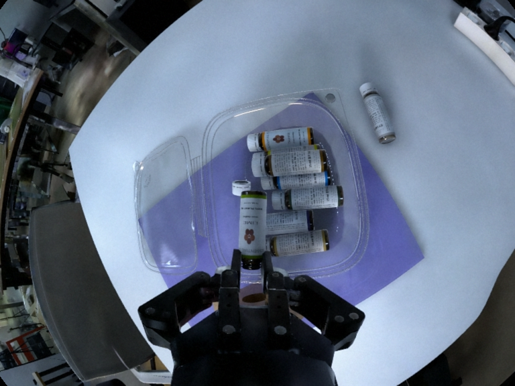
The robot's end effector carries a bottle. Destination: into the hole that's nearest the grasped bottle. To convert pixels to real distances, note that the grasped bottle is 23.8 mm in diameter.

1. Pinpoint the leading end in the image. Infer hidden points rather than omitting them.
[251, 268]

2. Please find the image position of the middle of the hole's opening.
[256, 297]

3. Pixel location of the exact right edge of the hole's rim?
[270, 295]

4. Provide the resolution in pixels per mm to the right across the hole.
1.1

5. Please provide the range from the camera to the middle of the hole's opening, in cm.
21.4 cm

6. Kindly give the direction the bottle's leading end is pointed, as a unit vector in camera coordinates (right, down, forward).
[-0.04, 0.99, -0.12]

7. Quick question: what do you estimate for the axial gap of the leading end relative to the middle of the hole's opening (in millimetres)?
30.6 mm

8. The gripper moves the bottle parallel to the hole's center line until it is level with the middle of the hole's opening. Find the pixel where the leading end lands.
[256, 298]

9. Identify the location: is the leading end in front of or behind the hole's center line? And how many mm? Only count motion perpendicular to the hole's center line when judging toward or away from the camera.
Can't tell exactly from this view: somewhere between 12.0 mm in front and 2.0 mm behind. A closer look or another angle would help.
